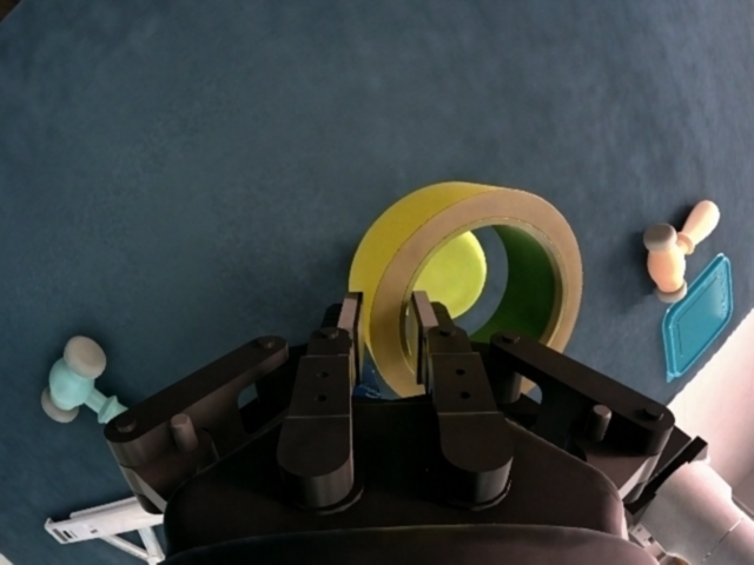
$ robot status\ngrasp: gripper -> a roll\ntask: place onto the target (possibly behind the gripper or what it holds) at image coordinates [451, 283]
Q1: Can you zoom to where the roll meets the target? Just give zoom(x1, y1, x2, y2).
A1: zoom(270, 100, 600, 430)
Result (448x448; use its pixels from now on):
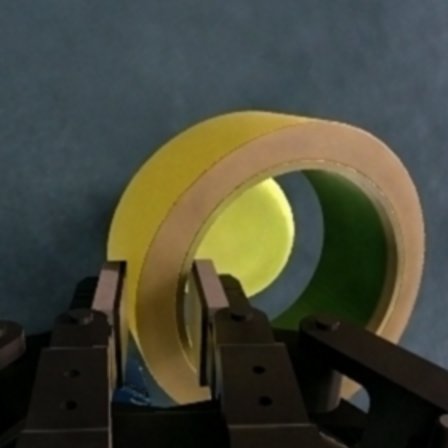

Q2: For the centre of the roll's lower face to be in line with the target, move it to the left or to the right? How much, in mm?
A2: Right, 4.3 mm

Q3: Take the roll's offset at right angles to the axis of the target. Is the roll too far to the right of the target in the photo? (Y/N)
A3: N

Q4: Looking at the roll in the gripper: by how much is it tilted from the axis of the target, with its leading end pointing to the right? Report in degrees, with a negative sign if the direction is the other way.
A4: -2.6

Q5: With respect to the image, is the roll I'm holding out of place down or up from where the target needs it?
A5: up

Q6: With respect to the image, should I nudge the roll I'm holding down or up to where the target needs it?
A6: down
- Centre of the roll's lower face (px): (240, 244)
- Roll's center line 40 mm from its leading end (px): (288, 280)
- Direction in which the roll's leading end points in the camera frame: [-0.22, -0.29, 0.93]
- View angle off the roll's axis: 28.8°
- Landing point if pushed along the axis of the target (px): (237, 242)
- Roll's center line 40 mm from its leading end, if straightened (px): (283, 277)
